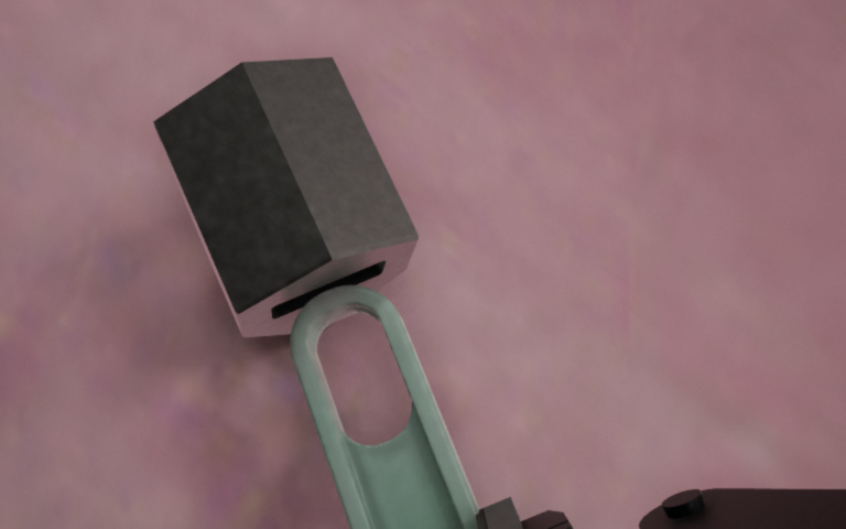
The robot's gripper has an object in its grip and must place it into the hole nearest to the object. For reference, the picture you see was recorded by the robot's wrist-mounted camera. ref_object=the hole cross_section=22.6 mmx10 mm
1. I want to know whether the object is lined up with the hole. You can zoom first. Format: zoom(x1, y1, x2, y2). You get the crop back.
zoom(140, 129, 540, 529)
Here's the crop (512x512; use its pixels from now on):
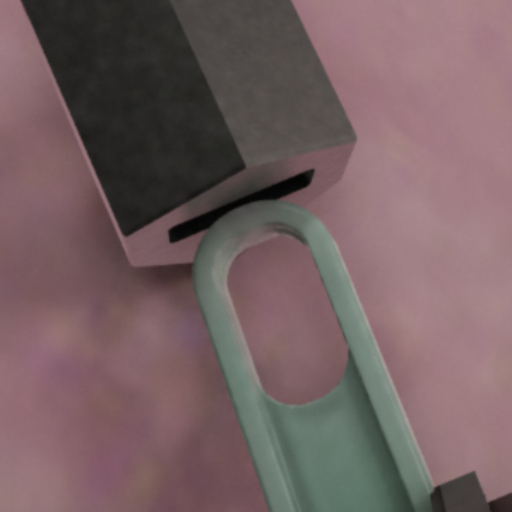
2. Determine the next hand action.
Tilt the object's rear end 4 deg right and 4 deg to the far side, pivoting on its leading end. Roll it 13 deg clockwise, as seen from its rear end. Move the object 1 mm to the near side. Then slide it straight in.
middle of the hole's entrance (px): x=241, y=206
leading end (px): x=245, y=211
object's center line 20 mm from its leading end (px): x=293, y=339
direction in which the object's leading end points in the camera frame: [-0.36, -0.89, 0.28]
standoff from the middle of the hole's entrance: 1 mm
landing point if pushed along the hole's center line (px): x=243, y=206
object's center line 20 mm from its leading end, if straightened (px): x=302, y=337
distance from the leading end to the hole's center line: 1 mm
